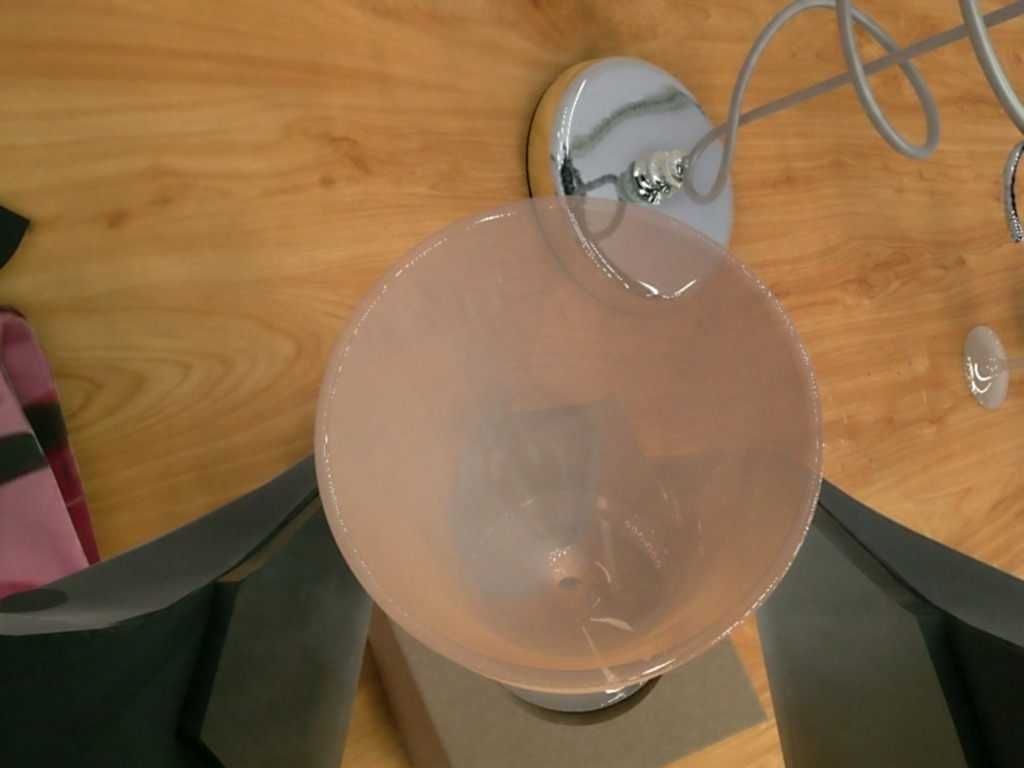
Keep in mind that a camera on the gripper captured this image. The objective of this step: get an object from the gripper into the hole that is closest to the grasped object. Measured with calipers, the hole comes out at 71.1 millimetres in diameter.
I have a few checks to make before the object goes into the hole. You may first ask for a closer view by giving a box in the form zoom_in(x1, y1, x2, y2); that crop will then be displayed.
zoom_in(310, 298, 780, 768)
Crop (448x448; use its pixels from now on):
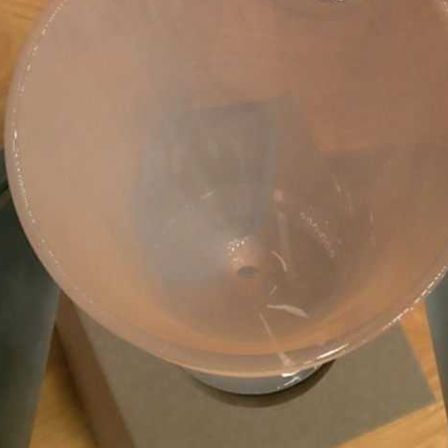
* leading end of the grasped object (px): (248,284)
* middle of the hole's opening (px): (252,310)
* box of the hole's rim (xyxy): [158, 215, 347, 407]
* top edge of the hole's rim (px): (251,214)
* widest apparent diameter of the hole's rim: 194 px
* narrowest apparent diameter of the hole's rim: 188 px
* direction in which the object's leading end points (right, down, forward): [0.07, 0.31, 0.95]

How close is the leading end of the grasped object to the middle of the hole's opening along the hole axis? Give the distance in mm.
Can't tell exactly when looking along the axis: about 3 to 38 mm. A side view would settle it.
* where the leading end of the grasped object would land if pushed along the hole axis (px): (248,273)
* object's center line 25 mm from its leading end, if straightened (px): (249,296)

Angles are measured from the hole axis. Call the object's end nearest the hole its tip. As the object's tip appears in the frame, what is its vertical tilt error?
Tip tilted down

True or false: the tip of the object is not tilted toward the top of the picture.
True

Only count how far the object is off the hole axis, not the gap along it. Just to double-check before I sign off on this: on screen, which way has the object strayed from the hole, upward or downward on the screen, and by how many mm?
Upward, 13.6 mm

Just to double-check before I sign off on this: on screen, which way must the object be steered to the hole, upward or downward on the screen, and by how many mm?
Downward, 13.6 mm

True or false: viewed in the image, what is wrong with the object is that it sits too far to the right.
False

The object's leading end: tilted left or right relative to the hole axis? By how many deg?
0.5 degrees right

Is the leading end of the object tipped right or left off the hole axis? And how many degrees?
0.5 degrees right
